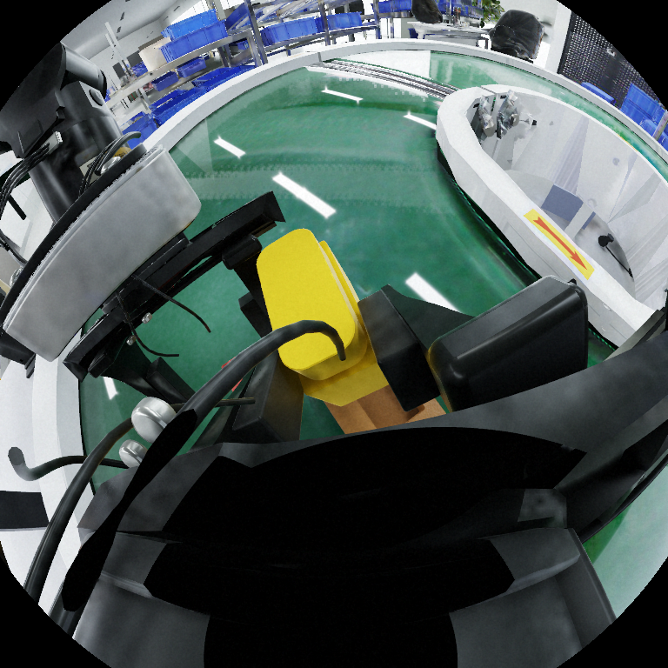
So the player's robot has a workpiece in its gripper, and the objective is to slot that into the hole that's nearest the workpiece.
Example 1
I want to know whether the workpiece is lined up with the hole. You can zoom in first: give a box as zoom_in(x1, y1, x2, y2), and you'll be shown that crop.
zoom_in(240, 250, 470, 480)
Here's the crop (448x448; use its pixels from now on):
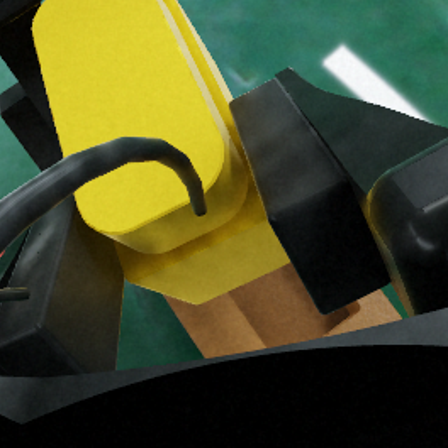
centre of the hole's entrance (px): (265, 259)
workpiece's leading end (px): (205, 174)
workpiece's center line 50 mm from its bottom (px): (121, 86)
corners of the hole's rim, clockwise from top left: (170, 210), (248, 158), (362, 308), (281, 368)
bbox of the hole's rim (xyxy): [170, 158, 362, 368]
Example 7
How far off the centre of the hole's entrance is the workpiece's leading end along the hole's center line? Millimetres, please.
Hard to tell when looking along the axis: probably 27 to 46 mm. A side view would help.
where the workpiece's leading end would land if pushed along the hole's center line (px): (214, 215)
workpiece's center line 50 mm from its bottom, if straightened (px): (182, 79)
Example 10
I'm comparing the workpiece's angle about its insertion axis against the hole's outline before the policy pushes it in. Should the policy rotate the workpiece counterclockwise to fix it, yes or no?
Yes.
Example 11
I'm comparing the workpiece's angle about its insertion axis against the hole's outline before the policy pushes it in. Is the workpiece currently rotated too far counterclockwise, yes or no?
No.
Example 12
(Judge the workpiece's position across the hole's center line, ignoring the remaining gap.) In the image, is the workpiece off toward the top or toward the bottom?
Top
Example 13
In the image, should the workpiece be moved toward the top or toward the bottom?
Bottom
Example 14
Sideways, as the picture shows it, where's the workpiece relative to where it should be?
Too far left
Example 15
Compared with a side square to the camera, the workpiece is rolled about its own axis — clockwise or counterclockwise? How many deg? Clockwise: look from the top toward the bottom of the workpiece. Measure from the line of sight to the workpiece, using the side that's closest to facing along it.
clockwise, 18.2°
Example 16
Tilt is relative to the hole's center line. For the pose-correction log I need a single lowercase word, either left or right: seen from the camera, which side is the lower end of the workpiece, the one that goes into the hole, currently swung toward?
right
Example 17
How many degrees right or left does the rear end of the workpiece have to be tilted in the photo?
13.4° right.
